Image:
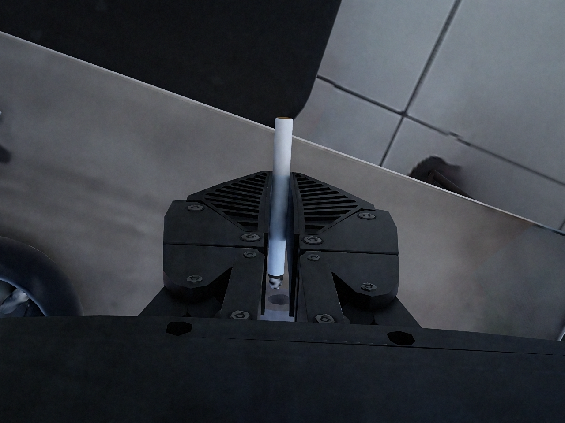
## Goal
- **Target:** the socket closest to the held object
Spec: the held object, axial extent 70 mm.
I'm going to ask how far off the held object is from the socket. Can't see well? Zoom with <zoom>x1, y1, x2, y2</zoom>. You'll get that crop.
<zoom>190, 200, 330, 340</zoom>
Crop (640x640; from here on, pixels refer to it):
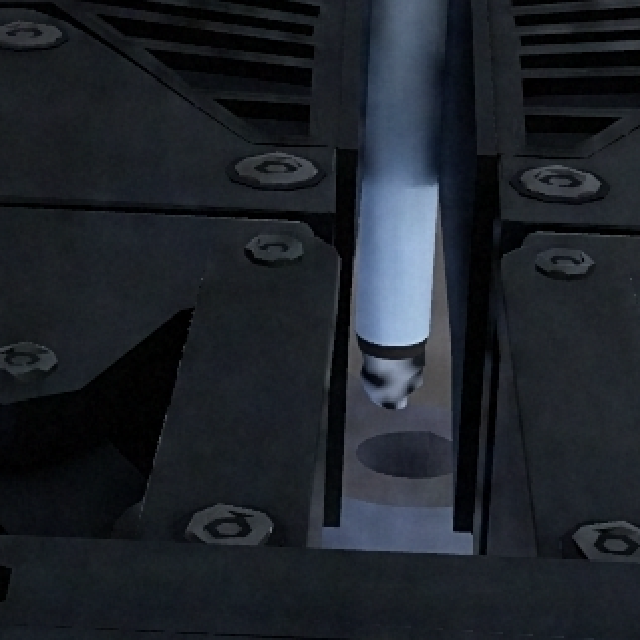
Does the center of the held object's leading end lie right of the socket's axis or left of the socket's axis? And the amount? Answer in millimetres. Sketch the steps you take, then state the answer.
Leading end at [388, 404], socket at [411, 453]
Gap along the axis ≈ 6.7 mm
Pushed straight in, it lands at [384, 472]
Its miss has a component of 26.0 px left
Scale that way ≈ 10.82 px/mm
Offset = 26.0 / 10.82 = 2.4 mm
=> 2.4 mm left
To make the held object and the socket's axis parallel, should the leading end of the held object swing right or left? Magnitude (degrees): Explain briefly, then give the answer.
Leading end at [388, 404]
30 mm back along its center line: [405, 92]
If it were straight, that would be at [404, 84]
The difference has a component of 1.0 px right
At about 11.5 px/mm, that's 1.0 / 11.5 = 0.1 mm
Its rear end leans asin(0.1 / 30) = 0° that way
=> 0 degrees
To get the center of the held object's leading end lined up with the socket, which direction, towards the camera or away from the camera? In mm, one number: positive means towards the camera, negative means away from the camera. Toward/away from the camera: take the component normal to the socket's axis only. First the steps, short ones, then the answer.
Leading end at [388, 404], socket at [411, 453]
Gap along the axis ≈ 6.7 mm
Pushed straight in, it lands at [384, 472]
Its miss has a component of 20.2 px towards the camera
Scale that way ≈ 4.56 px/mm
Offset = 20.2 / 4.56 = 4.4 mm
=> -4.4
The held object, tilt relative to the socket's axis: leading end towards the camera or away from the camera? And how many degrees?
4 degrees away
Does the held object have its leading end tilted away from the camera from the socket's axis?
yes
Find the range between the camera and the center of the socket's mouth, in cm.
20.7 cm
